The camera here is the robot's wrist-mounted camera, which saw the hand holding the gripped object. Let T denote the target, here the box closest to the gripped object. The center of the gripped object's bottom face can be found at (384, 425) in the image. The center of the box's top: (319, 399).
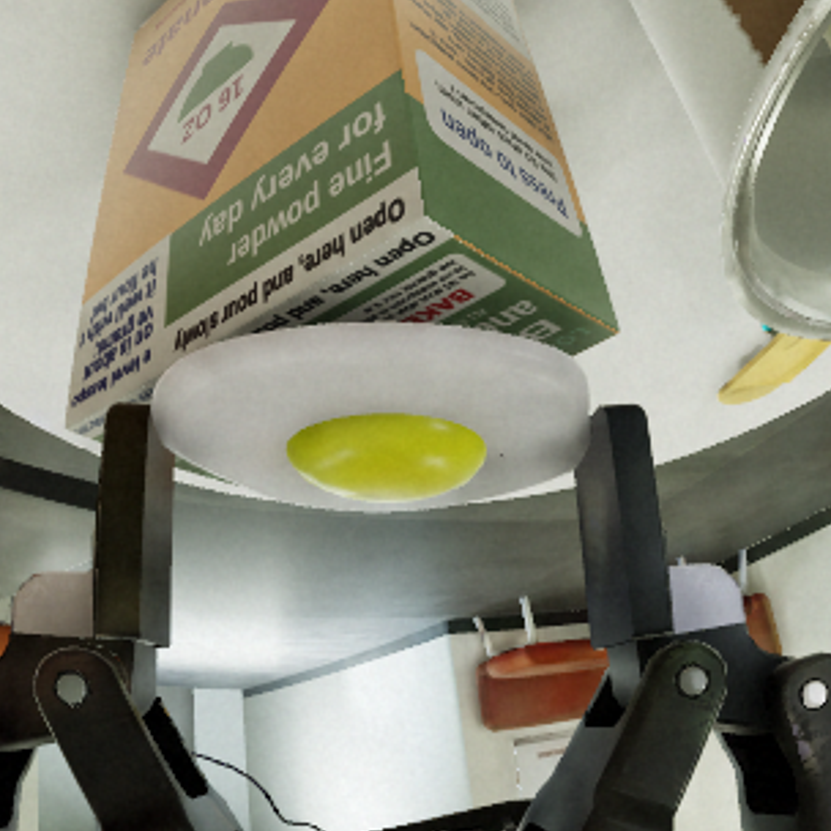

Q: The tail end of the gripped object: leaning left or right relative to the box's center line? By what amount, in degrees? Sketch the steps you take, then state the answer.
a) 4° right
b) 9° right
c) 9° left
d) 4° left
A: Leading end at (384, 425)
10 mm back along its center line: (385, 483)
If it were straight, that would be at (390, 483)
The difference has a component of 4.8 px left
At about 6.52 px/mm, that's 4.8 / 6.52 = 0.7 mm
Its tail end leans asin(0.7 / 10) = 4° that way, so its leading end points right
Answer: d
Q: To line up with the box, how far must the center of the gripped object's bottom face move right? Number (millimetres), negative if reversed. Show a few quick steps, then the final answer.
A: Leading end at (384, 425), box at (319, 399)
Gap along the axis ≈ 8.0 mm
Pushed straight on, it lands at (379, 382)
Its miss has a component of 61.1 px right
Scale that way ≈ 5.99 px/mm
Offset = 61.1 / 5.99 = 10.2 mm
Answer: -10.2
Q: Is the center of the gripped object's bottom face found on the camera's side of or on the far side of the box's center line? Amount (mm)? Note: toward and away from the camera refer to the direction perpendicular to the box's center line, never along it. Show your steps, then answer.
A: Leading end at (384, 425), box at (319, 399)
Gap along the axis ≈ 8.0 mm
Pushed straight on, it lands at (379, 382)
Its miss has a component of 12.7 px towards the camera
Scale that way ≈ 2.61 px/mm
Offset = 12.7 / 2.61 = 4.9 mm
Answer: Camera's side, 4.9 mm
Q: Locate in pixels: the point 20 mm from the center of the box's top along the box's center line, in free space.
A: (326, 509)
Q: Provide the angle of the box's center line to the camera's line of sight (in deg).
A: 64°
